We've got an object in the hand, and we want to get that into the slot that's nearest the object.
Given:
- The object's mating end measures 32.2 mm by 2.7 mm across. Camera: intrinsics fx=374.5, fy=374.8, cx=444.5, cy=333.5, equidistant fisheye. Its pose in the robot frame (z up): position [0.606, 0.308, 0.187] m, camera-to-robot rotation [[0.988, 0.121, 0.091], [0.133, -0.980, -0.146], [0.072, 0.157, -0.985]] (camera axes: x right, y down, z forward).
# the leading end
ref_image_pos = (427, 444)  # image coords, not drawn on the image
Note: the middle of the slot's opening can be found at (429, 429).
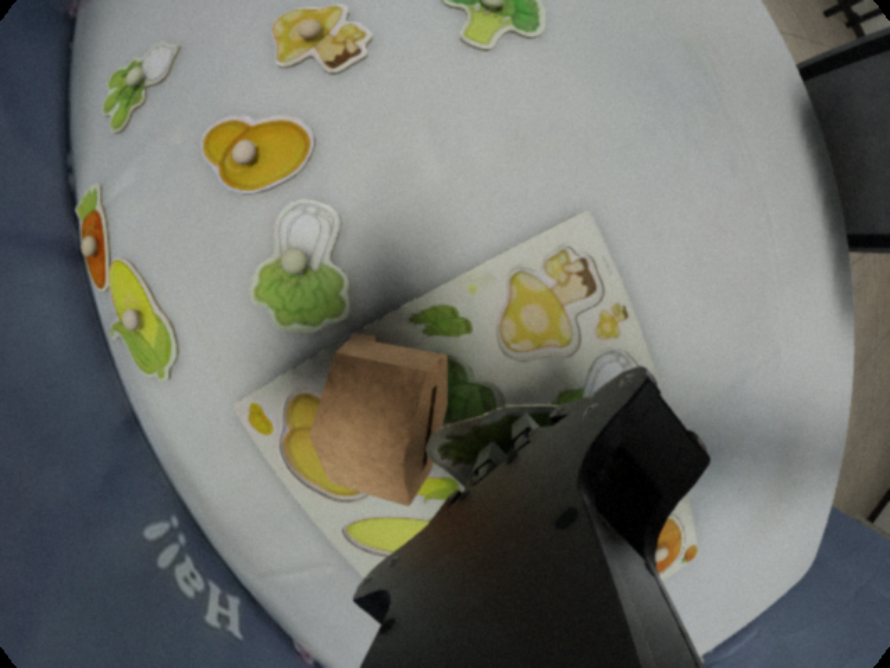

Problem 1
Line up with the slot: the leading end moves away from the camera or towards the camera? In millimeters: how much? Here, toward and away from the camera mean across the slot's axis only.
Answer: Hard to tell from this view: somewhere between 1.0 mm towards and 11.0 mm away. I'd look again from closer, or from another side.
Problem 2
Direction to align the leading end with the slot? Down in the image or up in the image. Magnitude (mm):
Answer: 6.4 mm up
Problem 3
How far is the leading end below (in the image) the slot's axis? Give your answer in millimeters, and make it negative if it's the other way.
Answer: 6.4
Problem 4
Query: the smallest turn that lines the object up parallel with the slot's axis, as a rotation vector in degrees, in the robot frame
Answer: [0, 0, -1]
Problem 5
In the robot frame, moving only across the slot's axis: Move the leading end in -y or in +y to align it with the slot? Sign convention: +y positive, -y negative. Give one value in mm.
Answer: 5.4
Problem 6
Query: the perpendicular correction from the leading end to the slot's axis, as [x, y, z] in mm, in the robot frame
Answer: [1.1, 5.4, -3.4]
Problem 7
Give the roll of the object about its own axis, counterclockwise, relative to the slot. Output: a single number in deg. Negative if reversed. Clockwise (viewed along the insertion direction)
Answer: -7
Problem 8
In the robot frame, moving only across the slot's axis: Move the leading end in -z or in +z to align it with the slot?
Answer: -z
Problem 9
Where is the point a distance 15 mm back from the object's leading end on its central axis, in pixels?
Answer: (463, 452)
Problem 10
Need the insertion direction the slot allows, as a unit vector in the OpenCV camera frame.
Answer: [-0.96, -0.16, 0.21]
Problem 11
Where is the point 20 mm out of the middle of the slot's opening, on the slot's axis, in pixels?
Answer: (477, 439)
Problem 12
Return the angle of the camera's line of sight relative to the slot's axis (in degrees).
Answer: 78
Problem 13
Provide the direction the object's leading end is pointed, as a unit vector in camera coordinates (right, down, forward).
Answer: [-0.97, -0.14, 0.21]
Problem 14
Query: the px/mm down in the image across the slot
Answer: 2.4
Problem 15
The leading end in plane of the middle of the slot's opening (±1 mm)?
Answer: Yes
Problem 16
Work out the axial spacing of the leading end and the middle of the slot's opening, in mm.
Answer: 0.8
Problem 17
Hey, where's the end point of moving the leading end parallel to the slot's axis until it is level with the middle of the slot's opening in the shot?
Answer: (425, 444)
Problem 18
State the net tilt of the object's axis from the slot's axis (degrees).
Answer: 1
